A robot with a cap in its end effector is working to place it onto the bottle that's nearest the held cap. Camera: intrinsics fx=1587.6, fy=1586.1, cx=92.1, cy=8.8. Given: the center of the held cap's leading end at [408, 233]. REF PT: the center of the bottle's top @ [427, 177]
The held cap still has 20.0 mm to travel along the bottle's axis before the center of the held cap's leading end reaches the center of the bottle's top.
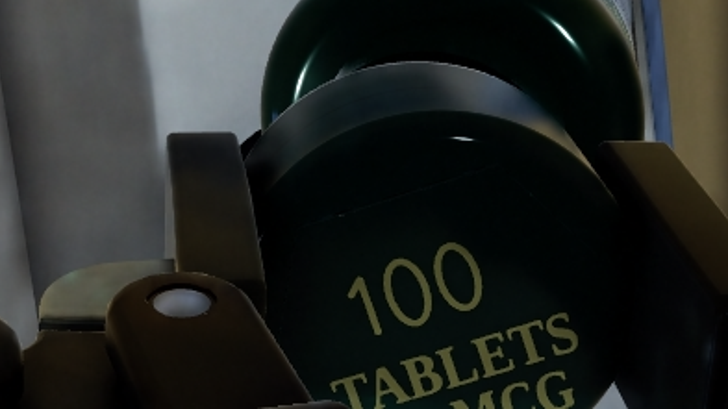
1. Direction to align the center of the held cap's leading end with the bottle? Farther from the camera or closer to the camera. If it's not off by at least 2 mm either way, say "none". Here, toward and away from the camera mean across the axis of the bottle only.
none

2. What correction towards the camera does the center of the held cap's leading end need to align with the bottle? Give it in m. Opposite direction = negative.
0.0002

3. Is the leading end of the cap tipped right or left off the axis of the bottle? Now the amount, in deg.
15.3° left

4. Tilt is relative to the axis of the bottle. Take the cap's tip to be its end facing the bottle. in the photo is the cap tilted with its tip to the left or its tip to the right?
left

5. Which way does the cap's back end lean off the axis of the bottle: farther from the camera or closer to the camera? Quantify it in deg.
1.6° farther

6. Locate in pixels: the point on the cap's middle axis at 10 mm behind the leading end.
[423, 275]

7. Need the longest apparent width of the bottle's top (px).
267

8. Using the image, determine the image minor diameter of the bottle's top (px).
247

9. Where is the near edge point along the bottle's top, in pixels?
[466, 55]

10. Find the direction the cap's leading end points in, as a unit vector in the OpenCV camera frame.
[0.04, -0.29, 0.96]

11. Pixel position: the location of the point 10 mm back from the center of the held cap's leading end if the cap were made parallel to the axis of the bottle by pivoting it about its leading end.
[398, 265]

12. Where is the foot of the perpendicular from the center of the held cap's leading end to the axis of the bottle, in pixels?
[410, 232]
